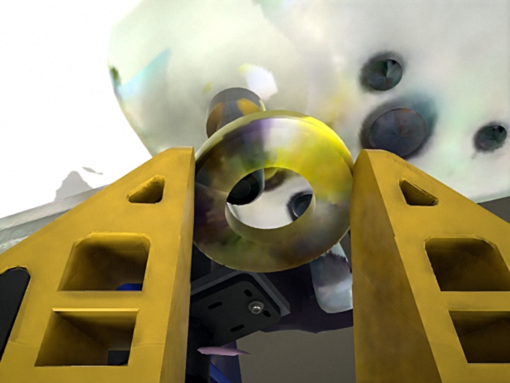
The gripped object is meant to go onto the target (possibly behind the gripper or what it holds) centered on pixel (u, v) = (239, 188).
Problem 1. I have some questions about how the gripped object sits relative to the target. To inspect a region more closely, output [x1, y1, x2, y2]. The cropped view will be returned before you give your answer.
[170, 70, 430, 330]
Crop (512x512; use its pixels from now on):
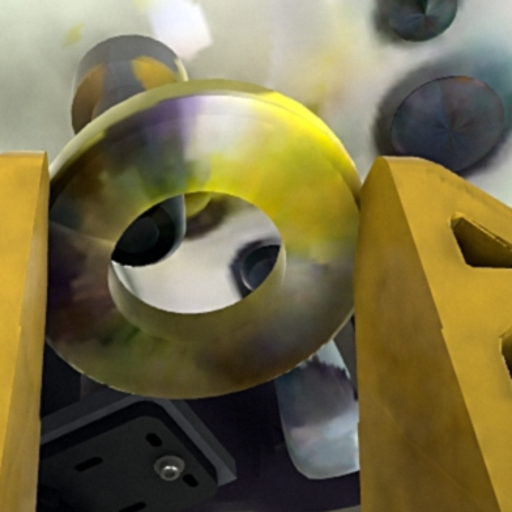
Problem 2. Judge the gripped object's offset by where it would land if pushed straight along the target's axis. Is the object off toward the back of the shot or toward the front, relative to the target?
Toward the front
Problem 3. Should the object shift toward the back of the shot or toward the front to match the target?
Toward the back
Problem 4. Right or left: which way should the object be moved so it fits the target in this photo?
left
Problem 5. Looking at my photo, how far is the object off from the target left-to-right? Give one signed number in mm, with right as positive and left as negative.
+6 mm
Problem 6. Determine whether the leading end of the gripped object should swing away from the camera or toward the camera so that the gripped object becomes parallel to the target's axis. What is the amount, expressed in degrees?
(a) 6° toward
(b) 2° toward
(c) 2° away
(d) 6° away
a
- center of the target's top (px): (136, 233)
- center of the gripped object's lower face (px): (191, 240)
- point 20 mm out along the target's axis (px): (139, 362)
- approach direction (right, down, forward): [-0.04, -0.61, 0.79]
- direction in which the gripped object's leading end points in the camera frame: [-0.04, -0.53, 0.85]
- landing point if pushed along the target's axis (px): (189, 216)
